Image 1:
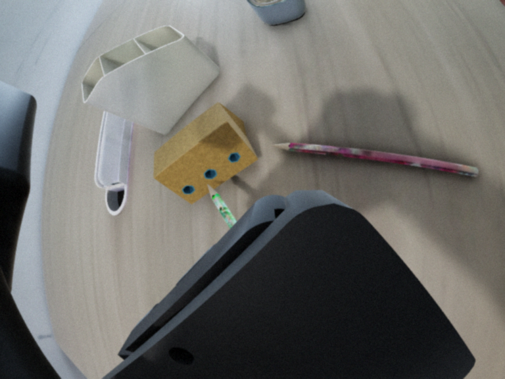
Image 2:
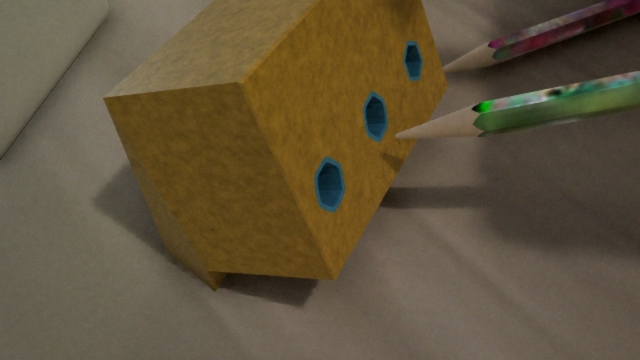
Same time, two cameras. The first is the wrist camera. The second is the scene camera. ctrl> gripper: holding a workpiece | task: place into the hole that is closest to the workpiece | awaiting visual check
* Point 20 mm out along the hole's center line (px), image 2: (456, 111)
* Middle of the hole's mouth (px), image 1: (210, 174)
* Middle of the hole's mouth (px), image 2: (375, 116)
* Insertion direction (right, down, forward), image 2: [-0.83, 0.01, 0.56]
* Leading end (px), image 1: (207, 184)
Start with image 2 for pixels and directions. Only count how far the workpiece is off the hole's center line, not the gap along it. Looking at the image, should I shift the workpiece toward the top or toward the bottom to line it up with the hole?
Shift it toward the top of the image.
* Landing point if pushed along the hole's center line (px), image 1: (206, 179)
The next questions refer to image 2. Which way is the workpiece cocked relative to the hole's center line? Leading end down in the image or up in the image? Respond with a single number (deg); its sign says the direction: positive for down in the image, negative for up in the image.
+7
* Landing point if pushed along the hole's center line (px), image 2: (368, 137)
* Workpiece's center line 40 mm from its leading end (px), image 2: (583, 100)
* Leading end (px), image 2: (395, 136)
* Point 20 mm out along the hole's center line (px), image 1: (214, 190)
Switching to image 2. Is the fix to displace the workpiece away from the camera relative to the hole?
Yes
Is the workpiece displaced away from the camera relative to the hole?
No
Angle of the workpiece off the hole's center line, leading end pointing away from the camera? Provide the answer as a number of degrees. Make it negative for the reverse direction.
-11
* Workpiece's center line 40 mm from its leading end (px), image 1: (226, 214)
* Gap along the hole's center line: 7.0 mm
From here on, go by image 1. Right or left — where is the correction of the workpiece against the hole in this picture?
Right
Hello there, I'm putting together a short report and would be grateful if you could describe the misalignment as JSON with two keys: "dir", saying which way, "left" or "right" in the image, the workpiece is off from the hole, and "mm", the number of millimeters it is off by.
{"dir": "left", "mm": 4.2}
